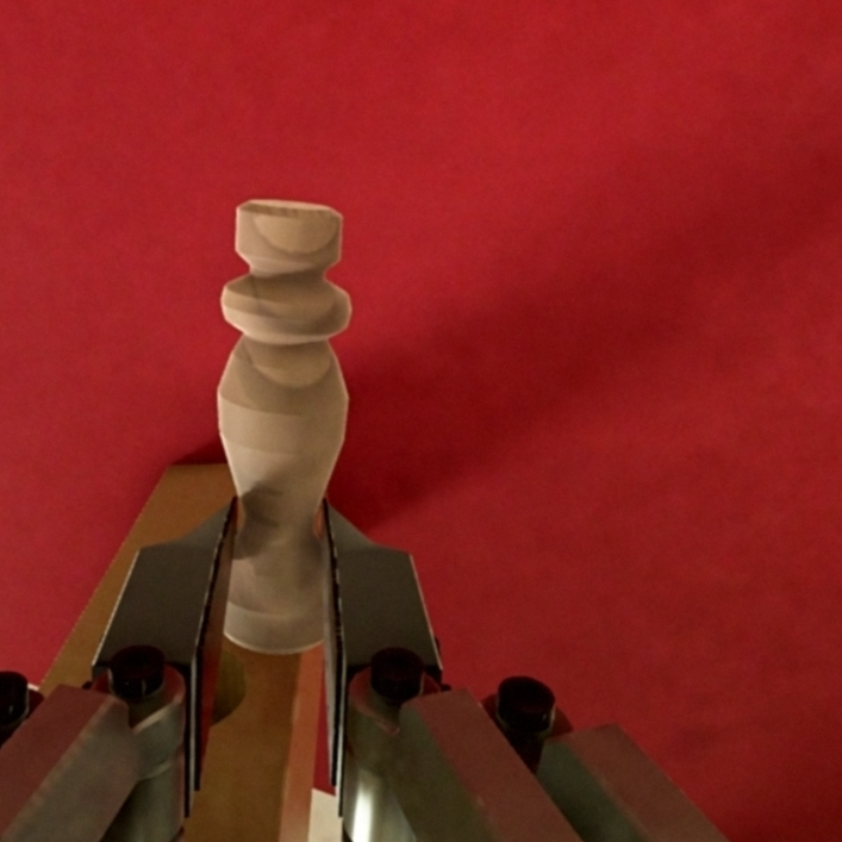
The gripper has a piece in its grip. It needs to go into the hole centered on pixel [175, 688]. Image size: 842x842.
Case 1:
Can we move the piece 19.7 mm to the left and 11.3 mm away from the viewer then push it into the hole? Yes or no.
No. Swing the piece's tail end 8° to the left, pivoting on its leading end. Then make that move, and push it straight in.
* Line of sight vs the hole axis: 54°
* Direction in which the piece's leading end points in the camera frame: [-0.09, 0.98, 0.19]
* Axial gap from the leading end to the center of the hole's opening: 18.2 mm
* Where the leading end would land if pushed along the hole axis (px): [281, 709]
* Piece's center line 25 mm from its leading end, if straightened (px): [265, 497]
